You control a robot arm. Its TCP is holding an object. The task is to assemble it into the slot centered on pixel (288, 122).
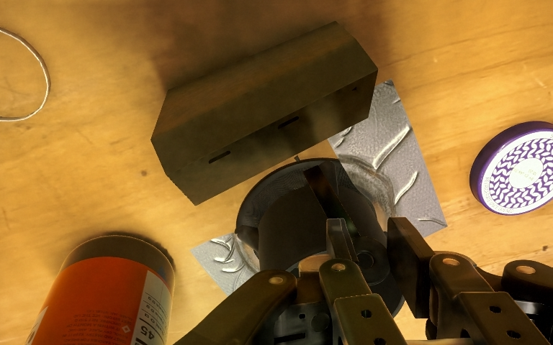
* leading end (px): (310, 168)
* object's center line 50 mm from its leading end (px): (368, 265)
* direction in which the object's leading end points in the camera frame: [-0.43, -0.79, 0.44]
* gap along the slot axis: 16.3 mm
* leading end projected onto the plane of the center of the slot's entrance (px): (293, 140)
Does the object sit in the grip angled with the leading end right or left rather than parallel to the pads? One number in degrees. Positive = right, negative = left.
-24
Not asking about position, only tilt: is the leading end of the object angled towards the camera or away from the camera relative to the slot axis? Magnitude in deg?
away, 4°
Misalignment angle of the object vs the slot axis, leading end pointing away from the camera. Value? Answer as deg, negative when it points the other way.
4
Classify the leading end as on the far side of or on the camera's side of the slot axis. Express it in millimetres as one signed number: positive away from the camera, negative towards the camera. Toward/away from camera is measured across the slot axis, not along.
18.4
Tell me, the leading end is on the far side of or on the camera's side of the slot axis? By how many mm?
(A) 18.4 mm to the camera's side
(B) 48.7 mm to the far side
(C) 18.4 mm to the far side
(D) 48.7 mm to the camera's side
C
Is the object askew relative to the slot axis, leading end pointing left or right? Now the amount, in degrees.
0°
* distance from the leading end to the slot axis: 18.5 mm
